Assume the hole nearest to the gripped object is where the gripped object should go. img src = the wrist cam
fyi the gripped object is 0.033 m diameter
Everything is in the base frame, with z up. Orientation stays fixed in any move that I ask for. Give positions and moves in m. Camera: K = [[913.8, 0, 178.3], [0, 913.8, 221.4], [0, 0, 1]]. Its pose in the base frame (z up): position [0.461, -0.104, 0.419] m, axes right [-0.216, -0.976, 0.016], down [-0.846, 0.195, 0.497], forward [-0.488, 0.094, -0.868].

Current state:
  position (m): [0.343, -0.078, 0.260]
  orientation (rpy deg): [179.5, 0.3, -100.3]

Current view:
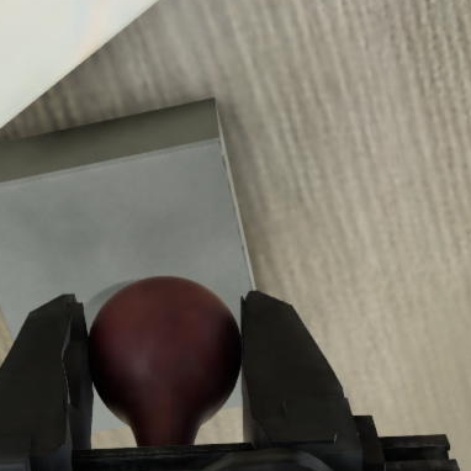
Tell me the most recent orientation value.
[179.5, 0.3, -100.3]
